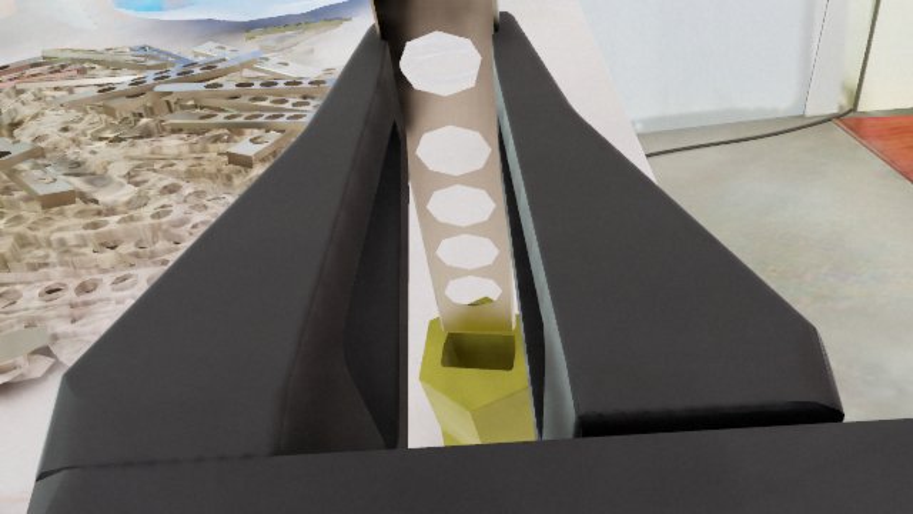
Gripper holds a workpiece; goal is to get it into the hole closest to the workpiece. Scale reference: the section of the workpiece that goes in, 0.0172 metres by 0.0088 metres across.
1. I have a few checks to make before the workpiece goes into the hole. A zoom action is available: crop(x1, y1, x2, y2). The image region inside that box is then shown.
crop(310, 90, 640, 420)
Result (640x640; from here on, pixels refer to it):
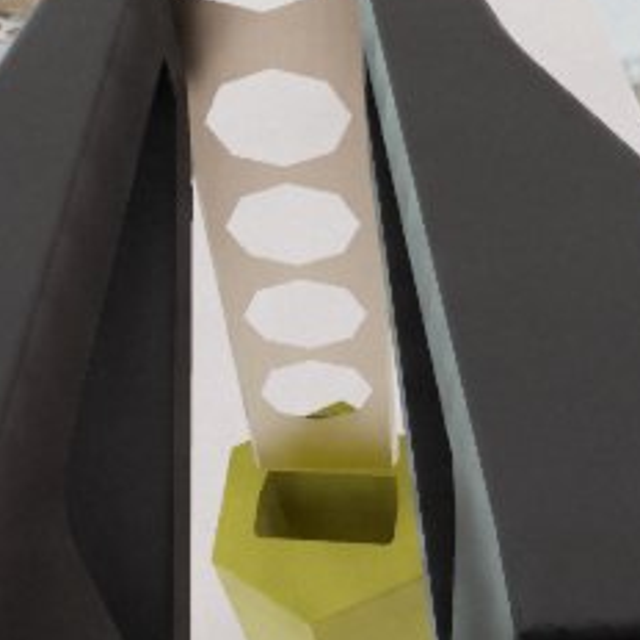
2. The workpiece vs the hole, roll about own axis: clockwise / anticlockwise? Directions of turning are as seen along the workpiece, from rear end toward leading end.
Anticlockwise
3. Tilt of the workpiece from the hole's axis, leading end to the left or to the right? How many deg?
4° left
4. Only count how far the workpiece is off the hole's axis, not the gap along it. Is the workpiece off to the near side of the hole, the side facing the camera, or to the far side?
far
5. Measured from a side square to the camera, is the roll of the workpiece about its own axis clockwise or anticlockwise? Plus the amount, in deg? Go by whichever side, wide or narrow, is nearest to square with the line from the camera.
7° clockwise
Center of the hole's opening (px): (326, 506)
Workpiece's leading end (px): (327, 443)
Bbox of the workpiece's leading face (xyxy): [256, 413, 398, 473]
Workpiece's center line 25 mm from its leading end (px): (312, 325)
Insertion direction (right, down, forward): [0.16, 0.56, 0.81]
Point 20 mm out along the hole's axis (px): (303, 425)
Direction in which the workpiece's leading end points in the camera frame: [0.09, 0.57, 0.82]
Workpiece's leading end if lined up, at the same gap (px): (316, 469)
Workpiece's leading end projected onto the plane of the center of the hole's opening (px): (337, 481)
